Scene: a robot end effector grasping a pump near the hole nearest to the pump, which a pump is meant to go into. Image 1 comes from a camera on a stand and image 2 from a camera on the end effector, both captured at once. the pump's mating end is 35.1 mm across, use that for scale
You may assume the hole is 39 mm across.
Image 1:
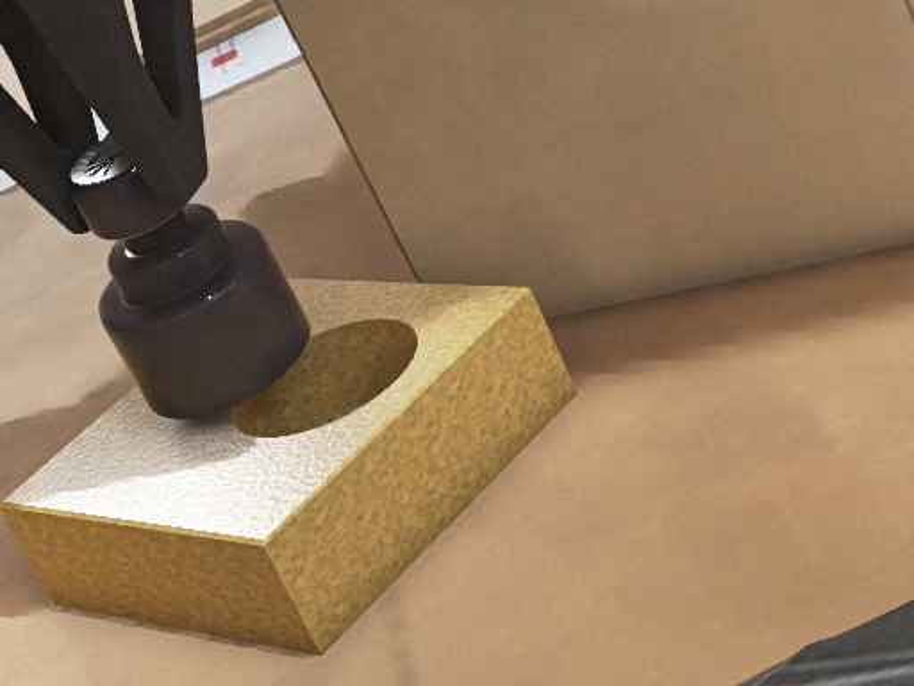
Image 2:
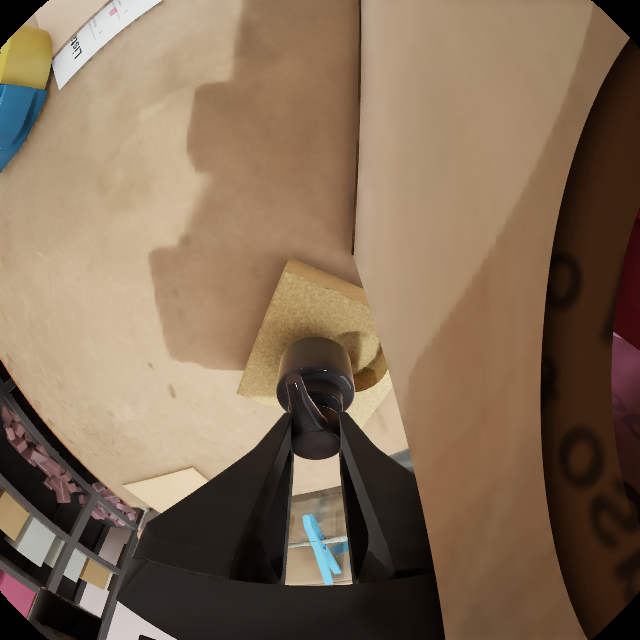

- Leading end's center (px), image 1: [228, 361]
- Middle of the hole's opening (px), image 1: [324, 376]
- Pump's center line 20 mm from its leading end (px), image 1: [183, 279]
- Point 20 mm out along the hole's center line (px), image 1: [281, 290]
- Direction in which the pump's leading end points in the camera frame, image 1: [0.38, 0.78, 0.49]
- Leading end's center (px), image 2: [315, 366]
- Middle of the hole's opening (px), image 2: [353, 364]
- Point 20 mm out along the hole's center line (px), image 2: [357, 387]
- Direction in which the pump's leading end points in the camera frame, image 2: [-0.02, -0.49, 0.87]
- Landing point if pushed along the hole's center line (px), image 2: [315, 359]
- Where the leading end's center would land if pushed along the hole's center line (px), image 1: [241, 387]
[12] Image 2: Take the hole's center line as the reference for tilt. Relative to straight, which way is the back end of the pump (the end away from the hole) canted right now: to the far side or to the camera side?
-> Far side
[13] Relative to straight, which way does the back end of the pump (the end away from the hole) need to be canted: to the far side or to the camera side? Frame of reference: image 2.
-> Camera side
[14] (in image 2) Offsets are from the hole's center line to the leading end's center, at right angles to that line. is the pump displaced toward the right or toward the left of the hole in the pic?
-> toward the left
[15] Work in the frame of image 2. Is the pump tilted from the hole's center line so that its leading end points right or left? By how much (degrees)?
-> 1° left
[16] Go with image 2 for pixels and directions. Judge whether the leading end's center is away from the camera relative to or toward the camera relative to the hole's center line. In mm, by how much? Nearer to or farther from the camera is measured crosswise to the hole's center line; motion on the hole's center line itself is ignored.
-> 5 mm toward
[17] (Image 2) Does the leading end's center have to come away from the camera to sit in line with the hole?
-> Yes
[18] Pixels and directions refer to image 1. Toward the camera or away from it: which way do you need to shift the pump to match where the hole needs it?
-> Toward
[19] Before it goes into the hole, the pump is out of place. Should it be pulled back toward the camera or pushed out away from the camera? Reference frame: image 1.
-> Pulled back
